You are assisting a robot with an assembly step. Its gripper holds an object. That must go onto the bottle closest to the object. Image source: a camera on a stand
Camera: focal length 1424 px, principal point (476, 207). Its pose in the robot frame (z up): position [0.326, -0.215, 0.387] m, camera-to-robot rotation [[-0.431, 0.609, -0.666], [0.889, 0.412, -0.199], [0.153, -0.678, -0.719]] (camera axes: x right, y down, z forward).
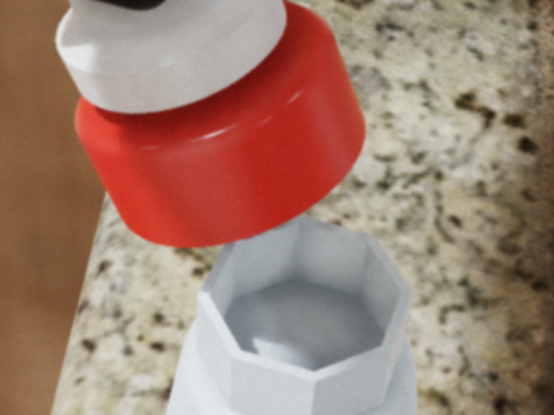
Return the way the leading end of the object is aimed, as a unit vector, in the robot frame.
[-0.05, 0.40, -0.91]
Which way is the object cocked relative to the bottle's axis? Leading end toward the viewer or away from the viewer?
Toward
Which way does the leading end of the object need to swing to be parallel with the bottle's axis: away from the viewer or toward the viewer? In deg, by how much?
Away, 9°
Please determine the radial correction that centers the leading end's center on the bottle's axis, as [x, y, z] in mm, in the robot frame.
[5.0, 13.5, 0.0]
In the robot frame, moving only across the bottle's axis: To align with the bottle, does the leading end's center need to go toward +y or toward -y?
+y
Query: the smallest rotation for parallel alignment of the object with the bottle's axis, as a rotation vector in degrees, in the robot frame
[-24, -3, 0]
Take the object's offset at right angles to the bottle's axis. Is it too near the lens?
No
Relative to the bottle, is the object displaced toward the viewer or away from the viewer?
Away from the viewer
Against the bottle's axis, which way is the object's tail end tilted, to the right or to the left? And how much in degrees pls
Left, 22°
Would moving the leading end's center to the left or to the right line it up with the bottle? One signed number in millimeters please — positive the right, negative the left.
9.6
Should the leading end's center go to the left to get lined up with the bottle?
No
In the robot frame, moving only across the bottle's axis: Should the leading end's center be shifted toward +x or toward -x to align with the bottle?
+x
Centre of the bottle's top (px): (306, 293)
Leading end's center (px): (241, 159)
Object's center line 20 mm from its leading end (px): (183, 28)
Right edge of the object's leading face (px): (366, 129)
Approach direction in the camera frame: [-0.15, 0.68, 0.72]
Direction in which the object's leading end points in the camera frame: [0.24, 0.75, 0.61]
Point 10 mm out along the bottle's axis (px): (312, 242)
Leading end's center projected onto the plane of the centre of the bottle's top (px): (238, 226)
